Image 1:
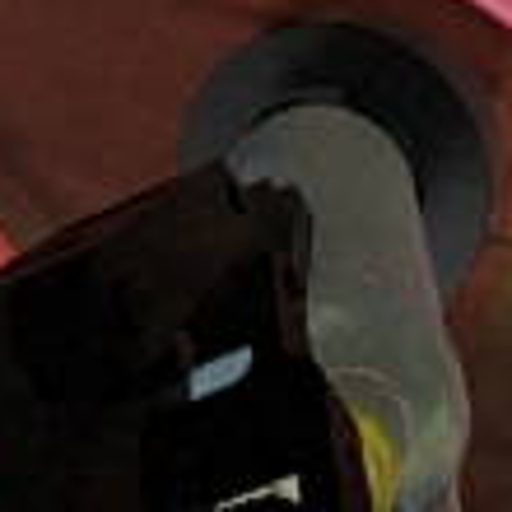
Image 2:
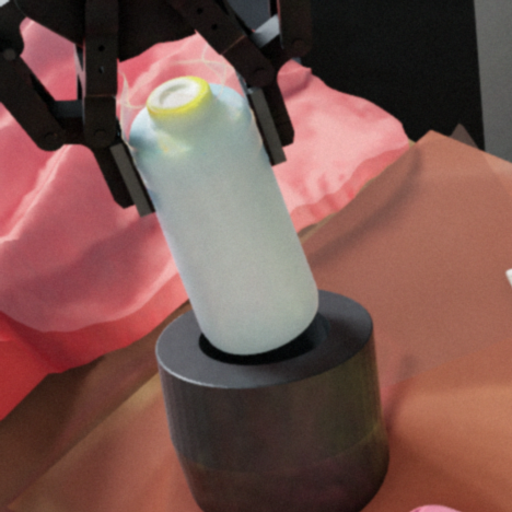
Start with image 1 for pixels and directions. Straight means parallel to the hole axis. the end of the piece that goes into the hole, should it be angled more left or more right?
right

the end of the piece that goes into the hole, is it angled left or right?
left

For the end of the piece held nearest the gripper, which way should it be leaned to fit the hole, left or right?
left

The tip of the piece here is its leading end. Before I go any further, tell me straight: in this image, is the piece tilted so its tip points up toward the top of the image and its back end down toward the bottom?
Yes

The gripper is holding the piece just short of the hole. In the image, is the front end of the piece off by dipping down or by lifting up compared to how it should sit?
up

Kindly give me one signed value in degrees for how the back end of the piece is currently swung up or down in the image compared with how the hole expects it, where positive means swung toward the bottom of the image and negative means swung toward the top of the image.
+6°
